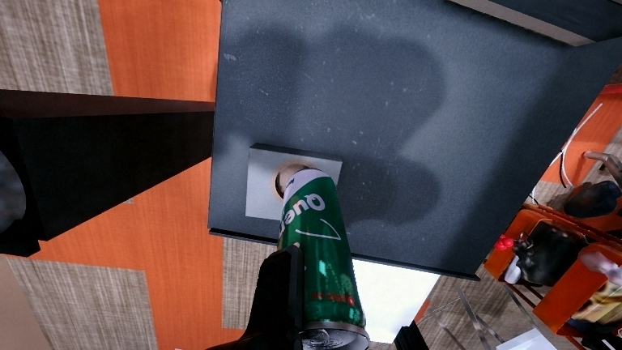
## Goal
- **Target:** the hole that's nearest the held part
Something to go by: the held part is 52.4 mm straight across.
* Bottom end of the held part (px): [310, 185]
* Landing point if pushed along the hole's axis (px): [309, 173]
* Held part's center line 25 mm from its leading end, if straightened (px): [310, 196]
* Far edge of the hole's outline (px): [296, 203]
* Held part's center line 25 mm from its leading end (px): [310, 201]
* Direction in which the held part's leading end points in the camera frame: [-0.03, -0.55, 0.83]

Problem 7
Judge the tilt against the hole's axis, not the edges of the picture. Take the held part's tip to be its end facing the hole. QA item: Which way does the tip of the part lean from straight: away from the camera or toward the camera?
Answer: The tip leans 14° toward the camera.

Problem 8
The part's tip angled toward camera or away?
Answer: toward

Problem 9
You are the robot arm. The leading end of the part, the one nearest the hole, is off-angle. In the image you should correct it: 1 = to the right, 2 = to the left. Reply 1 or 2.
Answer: 1

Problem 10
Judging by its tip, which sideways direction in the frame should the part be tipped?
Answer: Right
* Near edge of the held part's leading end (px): [311, 167]

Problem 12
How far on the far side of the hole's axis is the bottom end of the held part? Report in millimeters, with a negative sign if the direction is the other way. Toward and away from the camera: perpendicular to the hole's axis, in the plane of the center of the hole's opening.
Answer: -16.0

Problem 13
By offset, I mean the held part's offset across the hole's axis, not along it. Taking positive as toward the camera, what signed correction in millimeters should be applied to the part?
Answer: -16.0 mm
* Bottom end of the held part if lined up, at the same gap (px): [295, 198]

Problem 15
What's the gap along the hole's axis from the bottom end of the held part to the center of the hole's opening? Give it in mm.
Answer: Can't tell exactly at this size: about 29 to 55 mm. A closer look would settle it.
